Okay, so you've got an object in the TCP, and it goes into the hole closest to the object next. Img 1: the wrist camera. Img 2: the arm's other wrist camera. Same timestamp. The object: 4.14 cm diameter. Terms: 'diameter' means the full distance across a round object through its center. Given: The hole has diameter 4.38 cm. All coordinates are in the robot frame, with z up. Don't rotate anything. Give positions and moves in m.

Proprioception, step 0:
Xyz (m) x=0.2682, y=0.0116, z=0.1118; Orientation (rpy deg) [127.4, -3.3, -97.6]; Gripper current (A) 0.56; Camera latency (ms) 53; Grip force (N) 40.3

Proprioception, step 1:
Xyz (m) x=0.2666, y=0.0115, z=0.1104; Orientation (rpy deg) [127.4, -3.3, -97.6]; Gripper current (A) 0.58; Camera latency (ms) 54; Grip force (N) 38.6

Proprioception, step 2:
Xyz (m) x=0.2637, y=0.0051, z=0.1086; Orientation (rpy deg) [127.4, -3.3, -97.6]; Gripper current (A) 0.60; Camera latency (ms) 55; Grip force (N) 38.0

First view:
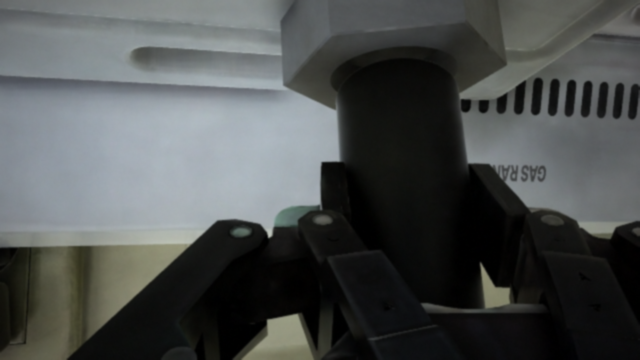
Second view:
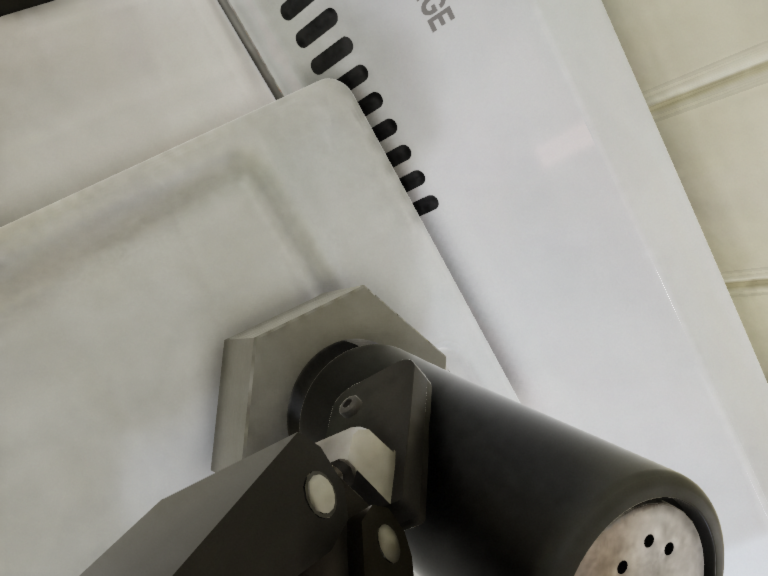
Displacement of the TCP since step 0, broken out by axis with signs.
x=-0.0045, y=-0.0065, z=-0.0032
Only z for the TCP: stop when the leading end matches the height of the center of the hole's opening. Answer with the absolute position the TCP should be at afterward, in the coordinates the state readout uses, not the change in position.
x=0.2637, y=0.0051, z=0.1021
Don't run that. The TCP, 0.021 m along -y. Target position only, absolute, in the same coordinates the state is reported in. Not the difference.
x=0.2637, y=-0.0159, z=0.1086
